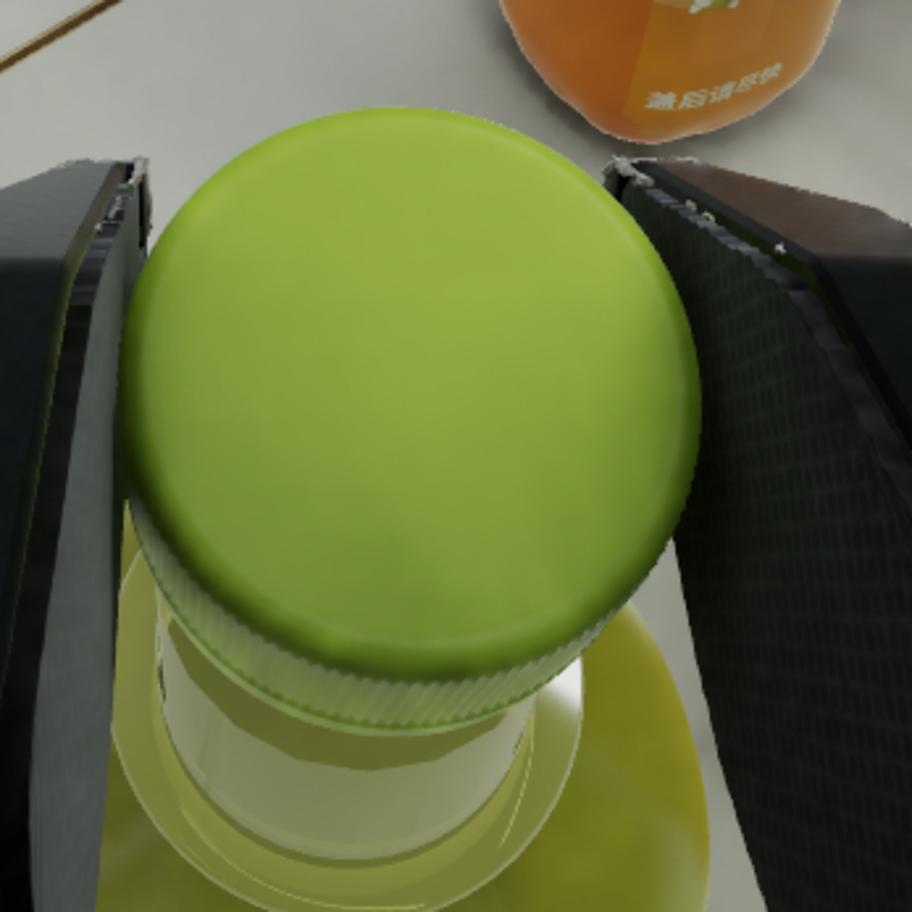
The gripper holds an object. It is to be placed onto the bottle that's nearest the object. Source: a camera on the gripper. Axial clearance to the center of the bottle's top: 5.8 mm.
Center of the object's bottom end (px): (384, 460)
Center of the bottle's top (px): (360, 553)
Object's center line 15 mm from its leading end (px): (406, 381)
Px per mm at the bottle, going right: 17.1
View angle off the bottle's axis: 24 deg
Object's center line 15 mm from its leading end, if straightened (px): (403, 325)
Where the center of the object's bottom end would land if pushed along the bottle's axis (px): (378, 504)
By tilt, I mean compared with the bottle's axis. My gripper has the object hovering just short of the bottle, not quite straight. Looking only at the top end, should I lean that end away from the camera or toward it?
Away from the camera.
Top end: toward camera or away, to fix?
away
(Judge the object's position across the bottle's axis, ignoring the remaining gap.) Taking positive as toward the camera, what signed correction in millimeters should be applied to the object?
+3 mm
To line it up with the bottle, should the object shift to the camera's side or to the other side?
the camera's side
